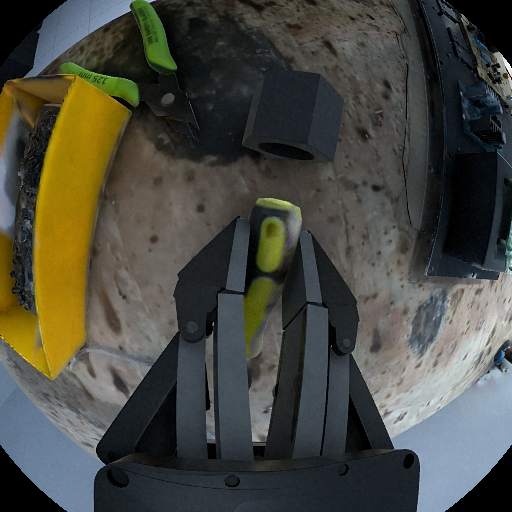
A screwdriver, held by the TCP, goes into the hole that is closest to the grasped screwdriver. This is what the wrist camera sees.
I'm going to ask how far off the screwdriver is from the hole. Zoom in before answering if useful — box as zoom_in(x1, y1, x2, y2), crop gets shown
zoom_in(150, 60, 420, 330)
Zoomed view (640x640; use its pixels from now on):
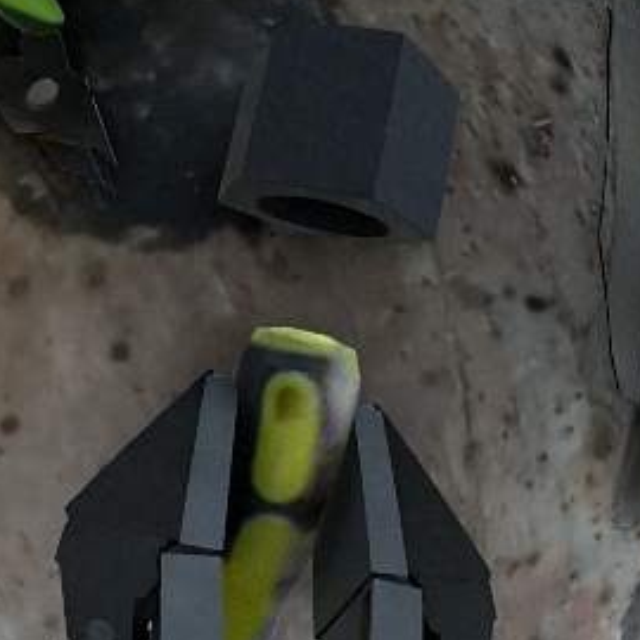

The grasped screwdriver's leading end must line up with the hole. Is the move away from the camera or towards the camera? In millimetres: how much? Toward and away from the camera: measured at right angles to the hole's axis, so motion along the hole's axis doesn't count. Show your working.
Leading end at (307, 331), hole at (322, 217)
Gap along the axis ≈ 21.0 mm
Pushed straight in, it lands at (330, 224)
Its miss has a component of 4.5 px away from the camera
Scale that way ≈ 1.16 px/mm
Offset = 4.5 / 1.16 = 3.9 mm
=> 3.9 mm towards

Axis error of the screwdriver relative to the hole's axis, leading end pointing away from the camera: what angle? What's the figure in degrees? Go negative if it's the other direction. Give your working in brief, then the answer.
If it were straight, the screwdriver would be seen about 90° from end-on
It's seen about 91° from end-on
Its tail end leans 91 - 90 = 1° away from the camera, so its leading end points towards the camera
=> -1

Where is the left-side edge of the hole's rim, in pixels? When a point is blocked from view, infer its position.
(253, 204)

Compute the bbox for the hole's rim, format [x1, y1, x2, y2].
[253, 195, 390, 237]

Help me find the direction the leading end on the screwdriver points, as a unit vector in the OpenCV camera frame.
[0.20, -0.94, -0.29]

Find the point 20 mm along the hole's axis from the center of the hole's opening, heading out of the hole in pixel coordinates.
(299, 324)

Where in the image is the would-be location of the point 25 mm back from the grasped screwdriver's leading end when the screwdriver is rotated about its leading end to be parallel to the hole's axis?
(279, 458)

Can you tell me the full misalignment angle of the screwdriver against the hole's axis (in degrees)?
1
